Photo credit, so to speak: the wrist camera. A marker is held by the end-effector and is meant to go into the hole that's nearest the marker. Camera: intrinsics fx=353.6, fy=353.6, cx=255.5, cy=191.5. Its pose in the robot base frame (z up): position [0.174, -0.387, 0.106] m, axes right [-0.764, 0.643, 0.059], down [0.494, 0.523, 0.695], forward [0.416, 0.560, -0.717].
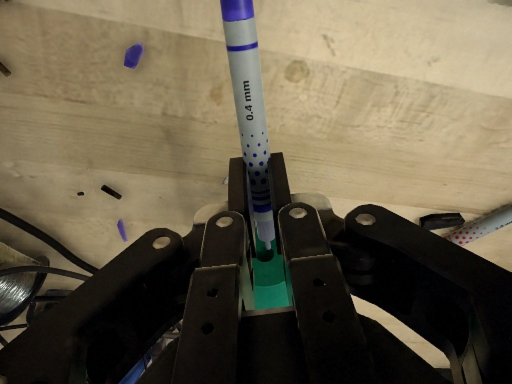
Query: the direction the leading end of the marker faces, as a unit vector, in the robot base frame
[0.55, 0.81, 0.19]

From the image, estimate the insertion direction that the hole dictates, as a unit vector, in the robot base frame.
[0.58, 0.81, 0.00]

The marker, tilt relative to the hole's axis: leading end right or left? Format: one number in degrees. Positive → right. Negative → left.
1

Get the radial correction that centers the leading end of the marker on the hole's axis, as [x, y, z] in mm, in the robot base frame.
[1.6, -1.2, 0.0]

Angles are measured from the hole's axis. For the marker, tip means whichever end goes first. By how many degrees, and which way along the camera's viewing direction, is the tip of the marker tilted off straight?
11° toward the camera

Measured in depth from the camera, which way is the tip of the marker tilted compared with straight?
Toward the camera

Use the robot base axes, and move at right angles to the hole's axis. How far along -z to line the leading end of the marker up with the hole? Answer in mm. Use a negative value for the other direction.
0.0

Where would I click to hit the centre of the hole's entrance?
(264, 254)

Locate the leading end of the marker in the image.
(268, 249)

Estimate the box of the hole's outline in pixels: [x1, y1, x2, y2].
[255, 246, 274, 262]

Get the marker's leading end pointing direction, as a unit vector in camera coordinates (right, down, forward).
[0.11, 0.83, 0.54]

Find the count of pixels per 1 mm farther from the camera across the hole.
1.7

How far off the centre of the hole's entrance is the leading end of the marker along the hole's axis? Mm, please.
3.7 mm

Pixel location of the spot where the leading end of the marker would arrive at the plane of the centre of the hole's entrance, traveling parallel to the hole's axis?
(269, 253)

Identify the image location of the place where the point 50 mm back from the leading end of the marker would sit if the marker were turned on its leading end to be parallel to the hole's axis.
(261, 168)

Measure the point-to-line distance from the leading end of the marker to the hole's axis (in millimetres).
2.0 mm
